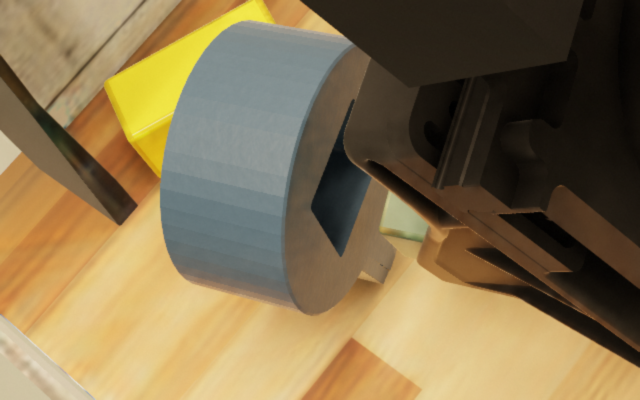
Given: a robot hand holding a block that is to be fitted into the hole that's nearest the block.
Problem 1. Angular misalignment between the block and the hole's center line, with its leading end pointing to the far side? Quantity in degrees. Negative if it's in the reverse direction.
-2
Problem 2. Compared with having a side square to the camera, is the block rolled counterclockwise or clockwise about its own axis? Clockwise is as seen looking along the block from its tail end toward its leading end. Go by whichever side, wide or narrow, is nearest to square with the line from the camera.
clockwise
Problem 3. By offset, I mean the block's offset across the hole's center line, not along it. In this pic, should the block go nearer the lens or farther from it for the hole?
Farther
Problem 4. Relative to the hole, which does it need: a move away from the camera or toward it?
away
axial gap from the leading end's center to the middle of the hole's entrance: 17.0 mm
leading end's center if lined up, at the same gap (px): (405,192)
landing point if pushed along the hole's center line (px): (345,178)
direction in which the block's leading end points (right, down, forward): [-0.92, -0.19, 0.34]
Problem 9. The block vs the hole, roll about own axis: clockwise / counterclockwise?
counterclockwise
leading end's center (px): (403,190)
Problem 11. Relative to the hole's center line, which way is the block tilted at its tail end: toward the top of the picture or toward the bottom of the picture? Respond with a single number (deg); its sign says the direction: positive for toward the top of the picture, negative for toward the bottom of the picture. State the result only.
1
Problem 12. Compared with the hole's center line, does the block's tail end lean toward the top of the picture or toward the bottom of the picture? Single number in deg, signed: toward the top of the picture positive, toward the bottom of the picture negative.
1
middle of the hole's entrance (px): (347,179)
